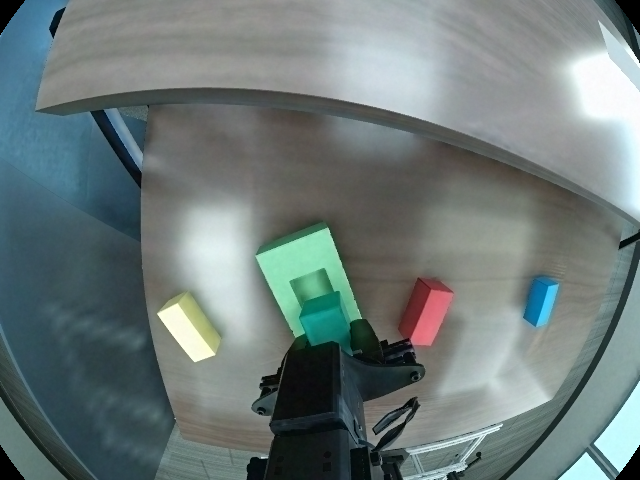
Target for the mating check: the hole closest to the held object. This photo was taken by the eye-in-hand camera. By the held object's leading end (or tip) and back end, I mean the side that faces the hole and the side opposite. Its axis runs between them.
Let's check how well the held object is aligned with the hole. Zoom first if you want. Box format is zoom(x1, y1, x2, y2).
zoom(250, 210, 420, 380)
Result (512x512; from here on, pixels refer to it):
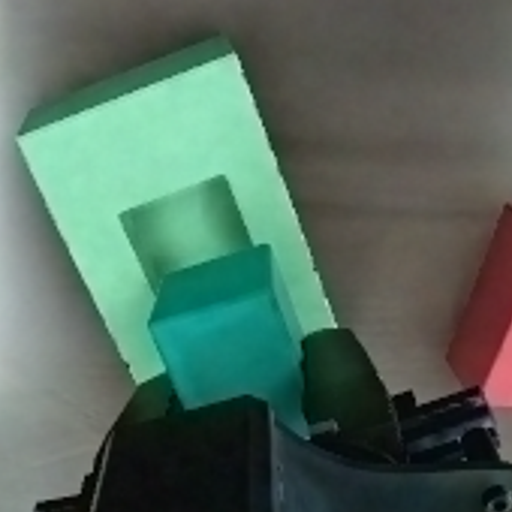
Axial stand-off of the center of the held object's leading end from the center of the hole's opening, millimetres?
17 mm
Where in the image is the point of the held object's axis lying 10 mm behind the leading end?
x=253, y=376
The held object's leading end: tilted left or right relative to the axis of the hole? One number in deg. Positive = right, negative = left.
7
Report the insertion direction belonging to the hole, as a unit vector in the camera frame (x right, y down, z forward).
[-0.09, -0.24, 0.97]
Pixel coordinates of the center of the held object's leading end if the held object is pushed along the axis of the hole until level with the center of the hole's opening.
x=245, y=325
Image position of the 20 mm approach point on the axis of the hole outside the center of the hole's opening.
x=219, y=327
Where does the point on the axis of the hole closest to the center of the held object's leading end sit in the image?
x=217, y=321
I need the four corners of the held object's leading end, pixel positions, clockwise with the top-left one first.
x=160, y=273, x=269, y=239, x=339, y=430, x=239, y=458
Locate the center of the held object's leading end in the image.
x=253, y=357
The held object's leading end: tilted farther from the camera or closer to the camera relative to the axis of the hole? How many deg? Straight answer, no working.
6° farther
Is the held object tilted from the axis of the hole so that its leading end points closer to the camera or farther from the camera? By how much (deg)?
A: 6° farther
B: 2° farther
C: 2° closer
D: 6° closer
A
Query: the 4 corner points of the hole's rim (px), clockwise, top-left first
x=116, y=213, x=224, y=172, x=298, y=356, x=200, y=391
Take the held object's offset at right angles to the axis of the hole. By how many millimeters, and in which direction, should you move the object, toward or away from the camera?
13 mm toward the camera
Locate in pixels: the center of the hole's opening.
x=212, y=290
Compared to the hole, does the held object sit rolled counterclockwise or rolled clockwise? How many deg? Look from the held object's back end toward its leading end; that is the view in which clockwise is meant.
1° clockwise
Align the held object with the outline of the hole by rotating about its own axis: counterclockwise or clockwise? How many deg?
1° counterclockwise
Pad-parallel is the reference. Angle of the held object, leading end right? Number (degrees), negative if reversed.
0
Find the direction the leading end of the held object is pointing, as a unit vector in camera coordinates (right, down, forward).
[0.06, -0.17, 0.98]
